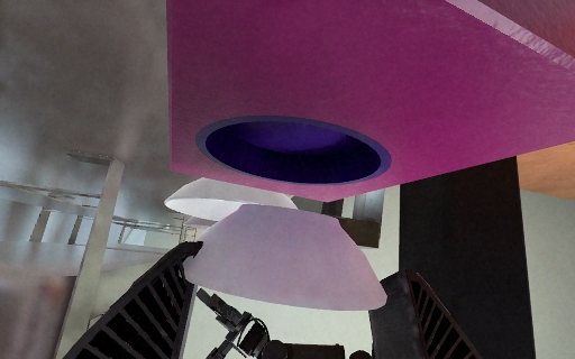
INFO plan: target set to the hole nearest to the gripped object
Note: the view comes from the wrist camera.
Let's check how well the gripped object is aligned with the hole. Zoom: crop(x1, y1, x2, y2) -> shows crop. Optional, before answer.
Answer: crop(120, 9, 470, 359)
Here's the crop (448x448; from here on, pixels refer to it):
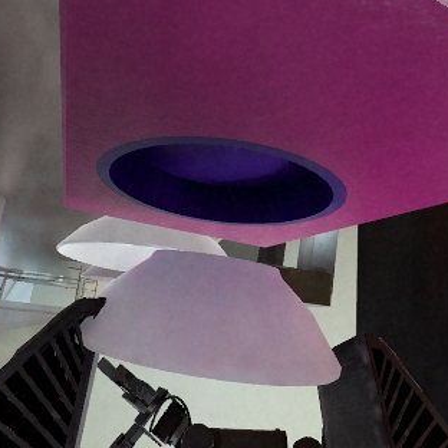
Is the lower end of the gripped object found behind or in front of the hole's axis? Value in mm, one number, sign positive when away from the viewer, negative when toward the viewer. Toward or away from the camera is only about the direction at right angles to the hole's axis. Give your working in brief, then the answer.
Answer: Leading end at (216, 261), hole at (219, 194)
Gap along the axis ≈ 19.2 mm
Pushed straight in, it lands at (223, 198)
Its miss has a component of 3.2 px away from the viewer
Scale that way ≈ 1.07 px/mm
Offset = 3.2 / 1.07 = 3.0 mm
Answer: 3.0
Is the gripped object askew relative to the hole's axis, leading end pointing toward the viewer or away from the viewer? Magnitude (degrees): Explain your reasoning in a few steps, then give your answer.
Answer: If it were straight, the gripped object would be seen about 82° from end-on
It's seen about 85° from end-on
Its back end leans 85 - 82 = 3° away from the viewer, so its leading end points toward the viewer
Answer: Toward, 3 deg
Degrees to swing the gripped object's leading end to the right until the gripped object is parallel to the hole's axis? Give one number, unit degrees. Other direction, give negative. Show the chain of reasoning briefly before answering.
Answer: Leading end at (216, 261)
20 mm back along its center line: (205, 333)
If it were straight, that would be at (207, 334)
The difference has a component of 2.5 px to the left
At about 3.66 px/mm, that's 2.5 / 3.66 = 0.7 mm
Its back end leans asin(0.7 / 20) = 2° that way, so its leading end points to the right
Answer: -2
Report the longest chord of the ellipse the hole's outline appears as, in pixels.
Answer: 225 px
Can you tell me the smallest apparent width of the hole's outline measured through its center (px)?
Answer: 75 px
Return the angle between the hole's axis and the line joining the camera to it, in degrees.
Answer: 71 deg
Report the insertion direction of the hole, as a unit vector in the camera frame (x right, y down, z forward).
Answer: [0.12, -0.96, 0.26]
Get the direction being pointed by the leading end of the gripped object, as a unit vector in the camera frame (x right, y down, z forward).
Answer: [0.15, -0.97, 0.21]
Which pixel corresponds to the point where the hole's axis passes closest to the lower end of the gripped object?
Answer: (211, 259)
